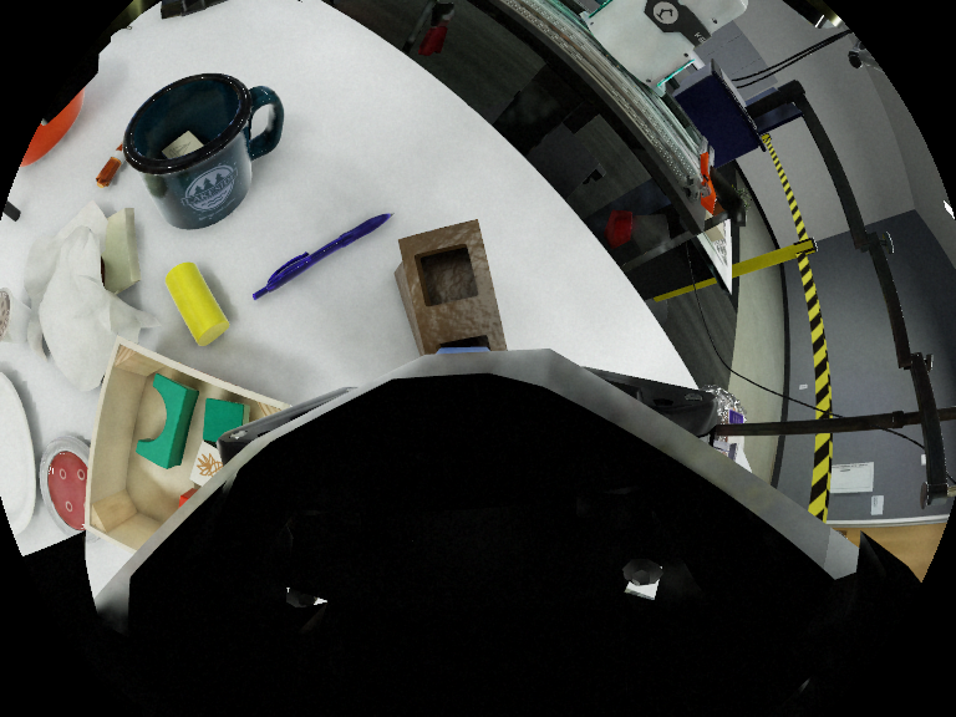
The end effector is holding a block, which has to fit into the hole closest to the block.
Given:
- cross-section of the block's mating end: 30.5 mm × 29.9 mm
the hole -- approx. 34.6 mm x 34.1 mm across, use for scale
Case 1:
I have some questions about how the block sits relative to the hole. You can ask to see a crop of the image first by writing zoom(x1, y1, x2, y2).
zoom(420, 310, 550, 440)
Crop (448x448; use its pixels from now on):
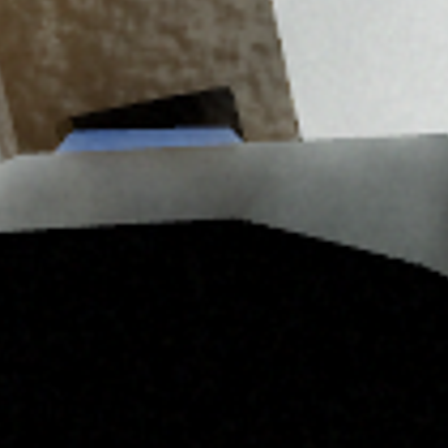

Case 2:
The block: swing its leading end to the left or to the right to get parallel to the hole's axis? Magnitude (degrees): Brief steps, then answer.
Leading end at (155, 214)
10 mm back along its center line: (154, 223)
If it were straight, that would be at (150, 228)
The difference has a component of 4.7 px to the right
At about 5.91 px/mm, that's 4.7 / 5.91 = 0.8 mm
Its tail end leans asin(0.8 / 10) = 5° that way, so its leading end points to the left
Final answer: right, 5°

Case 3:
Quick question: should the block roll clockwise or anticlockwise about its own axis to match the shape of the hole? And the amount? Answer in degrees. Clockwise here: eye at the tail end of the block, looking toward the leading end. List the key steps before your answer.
Across its leading end, its midline runs from (70, 218) to (239, 210)
Matched to the hole, that would run from (73, 233) to (237, 195)
So it's rolled about 10° clockwise
Final answer: anticlockwise, 10°

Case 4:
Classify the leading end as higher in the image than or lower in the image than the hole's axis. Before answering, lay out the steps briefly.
Leading end at (155, 214), hole at (163, 191)
Gap along the axis ≈ 11.7 mm
Pushed straight in, it lands at (160, 199)
Its miss has a component of 8.2 px toward the bottom of the picture
Scale that way ≈ 5.29 px/mm
Offset = 8.2 / 5.29 = 1.6 mm
Final answer: lower
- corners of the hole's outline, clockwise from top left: (53, 120), (232, 80), (272, 261), (97, 297)
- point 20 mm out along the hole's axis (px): (154, 217)
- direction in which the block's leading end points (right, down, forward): [-0.03, -0.10, 0.99]
